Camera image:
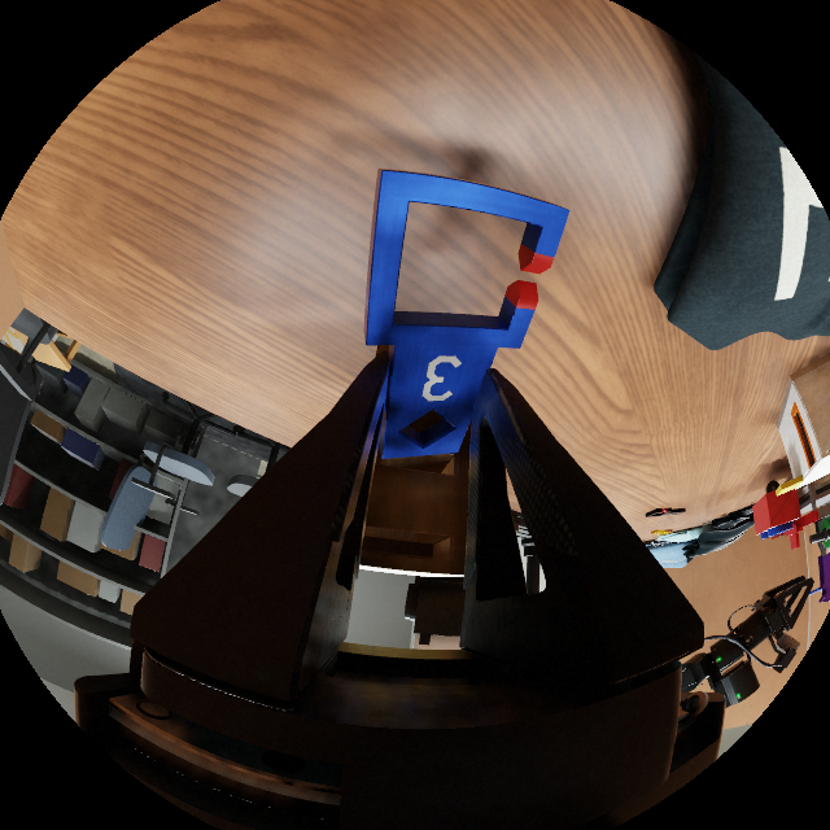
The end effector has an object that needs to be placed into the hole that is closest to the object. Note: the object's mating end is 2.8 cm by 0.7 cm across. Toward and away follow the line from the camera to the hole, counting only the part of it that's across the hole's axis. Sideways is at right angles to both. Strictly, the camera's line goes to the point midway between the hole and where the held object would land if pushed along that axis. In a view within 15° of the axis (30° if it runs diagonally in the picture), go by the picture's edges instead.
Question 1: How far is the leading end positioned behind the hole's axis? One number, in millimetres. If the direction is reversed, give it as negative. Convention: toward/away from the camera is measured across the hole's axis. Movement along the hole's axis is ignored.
3.4
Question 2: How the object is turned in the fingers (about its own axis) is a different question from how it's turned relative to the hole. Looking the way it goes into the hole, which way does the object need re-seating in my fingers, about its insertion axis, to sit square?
Clockwise
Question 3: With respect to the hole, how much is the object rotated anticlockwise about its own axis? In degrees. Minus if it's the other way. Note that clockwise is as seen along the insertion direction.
15
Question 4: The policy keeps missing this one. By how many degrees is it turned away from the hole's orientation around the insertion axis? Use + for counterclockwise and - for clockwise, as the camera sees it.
15°
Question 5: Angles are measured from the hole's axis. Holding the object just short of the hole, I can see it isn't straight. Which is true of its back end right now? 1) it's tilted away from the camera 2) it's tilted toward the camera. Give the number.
1
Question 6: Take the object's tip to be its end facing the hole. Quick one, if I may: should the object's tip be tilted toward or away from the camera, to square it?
Away
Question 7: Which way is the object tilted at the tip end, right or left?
Right
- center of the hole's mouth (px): (415, 458)
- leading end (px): (419, 448)
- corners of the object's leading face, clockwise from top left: (379, 443), (453, 438), (458, 452), (381, 459)
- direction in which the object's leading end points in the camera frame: [-0.14, 0.69, 0.71]
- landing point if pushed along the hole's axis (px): (418, 451)
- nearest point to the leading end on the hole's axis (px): (416, 456)
